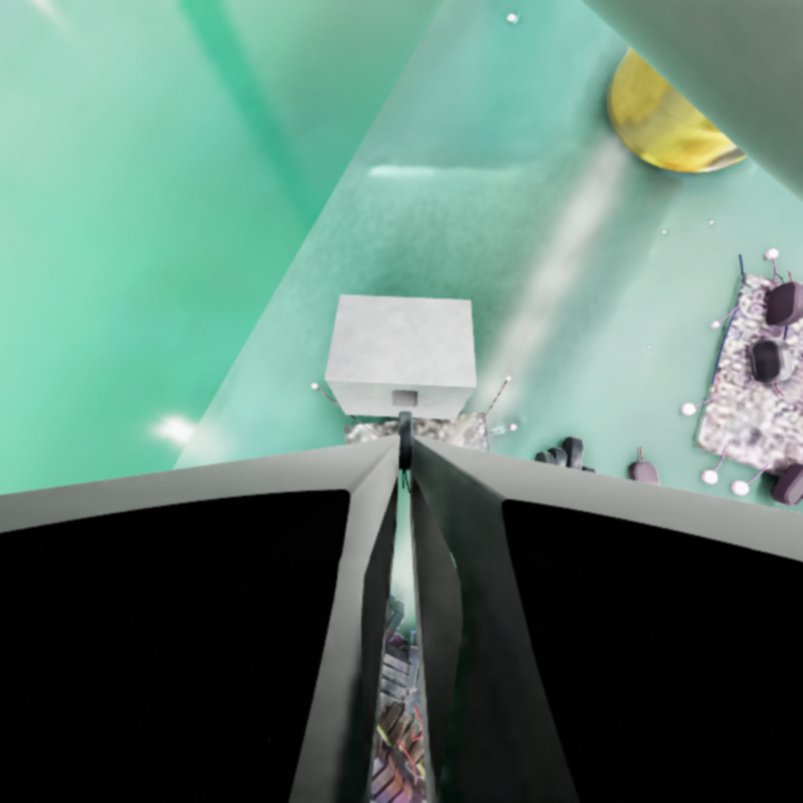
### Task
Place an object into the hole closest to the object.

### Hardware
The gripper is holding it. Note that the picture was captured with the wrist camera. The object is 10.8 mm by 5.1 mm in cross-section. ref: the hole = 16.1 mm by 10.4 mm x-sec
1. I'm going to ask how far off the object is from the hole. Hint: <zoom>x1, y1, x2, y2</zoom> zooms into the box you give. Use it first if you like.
<zoom>350, 380, 500, 530</zoom>
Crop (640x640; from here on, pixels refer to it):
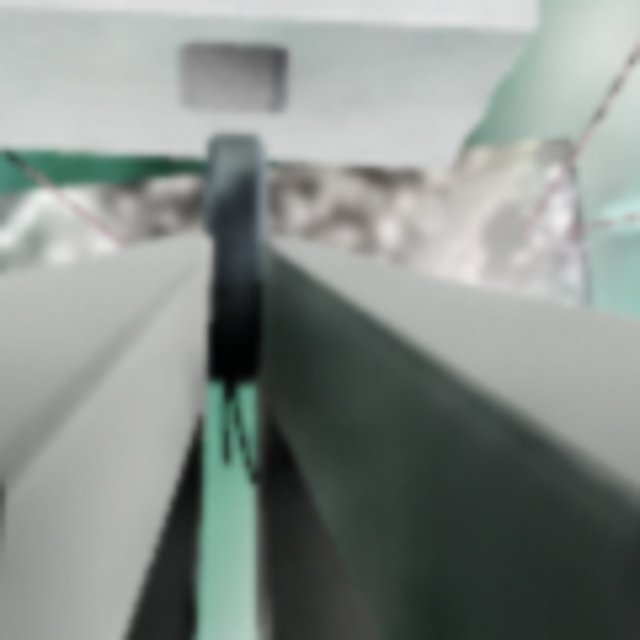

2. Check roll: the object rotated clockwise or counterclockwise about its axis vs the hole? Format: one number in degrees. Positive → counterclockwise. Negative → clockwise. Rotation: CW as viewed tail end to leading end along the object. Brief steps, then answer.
Across its leading end, its midline runs from [207, 148] to [265, 150]
Matched to the hole, that would run from [207, 148] to [265, 150]
So it's rolled about 0°
Answer: 0

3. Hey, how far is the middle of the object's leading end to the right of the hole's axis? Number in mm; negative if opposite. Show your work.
Leading end at [236, 149], hole at [234, 81]
Gap along the axis ≈ 7.3 mm
Pushed straight in, it lands at [240, 73]
Its miss has a component of 5.3 px right
Scale that way ≈ 10.91 px/mm
Offset = 5.3 / 10.91 = 0.5 mm
Answer: 0.5

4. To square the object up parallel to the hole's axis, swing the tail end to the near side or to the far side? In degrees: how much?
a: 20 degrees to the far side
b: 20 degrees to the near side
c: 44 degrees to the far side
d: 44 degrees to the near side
a

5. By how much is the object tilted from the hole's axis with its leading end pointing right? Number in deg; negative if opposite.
-1

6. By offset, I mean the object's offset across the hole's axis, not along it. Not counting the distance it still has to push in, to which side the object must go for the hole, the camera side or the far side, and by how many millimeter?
To the far side, 1.9 mm.

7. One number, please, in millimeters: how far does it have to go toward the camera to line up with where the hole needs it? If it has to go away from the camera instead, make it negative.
-1.9 mm

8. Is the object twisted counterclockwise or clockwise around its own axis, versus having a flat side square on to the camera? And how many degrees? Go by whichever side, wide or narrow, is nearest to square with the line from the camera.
1 degree clockwise

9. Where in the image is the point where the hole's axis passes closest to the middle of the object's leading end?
[230, 156]

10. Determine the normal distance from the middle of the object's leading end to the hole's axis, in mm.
2.0
